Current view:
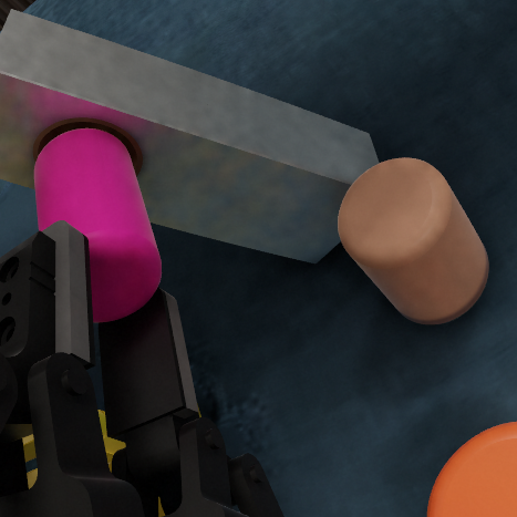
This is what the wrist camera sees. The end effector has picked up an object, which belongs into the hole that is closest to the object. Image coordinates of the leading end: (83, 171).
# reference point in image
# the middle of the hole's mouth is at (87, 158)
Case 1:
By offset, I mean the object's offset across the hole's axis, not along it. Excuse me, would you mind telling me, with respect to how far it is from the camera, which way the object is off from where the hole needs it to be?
Too near the camera

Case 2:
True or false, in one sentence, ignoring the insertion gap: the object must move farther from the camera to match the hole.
True, it must move farther from the camera.

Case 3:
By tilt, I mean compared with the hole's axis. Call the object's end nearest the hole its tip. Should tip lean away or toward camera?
toward

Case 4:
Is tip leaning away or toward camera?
away

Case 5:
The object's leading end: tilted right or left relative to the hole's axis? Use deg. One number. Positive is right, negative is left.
-13
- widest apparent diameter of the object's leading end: 98 px
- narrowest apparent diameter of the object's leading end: 83 px
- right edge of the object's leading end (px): (130, 173)
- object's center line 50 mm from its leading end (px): (111, 276)
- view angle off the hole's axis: 47 degrees
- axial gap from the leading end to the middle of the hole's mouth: 8 mm
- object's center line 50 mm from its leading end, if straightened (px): (61, 309)
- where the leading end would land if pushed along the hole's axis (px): (85, 154)
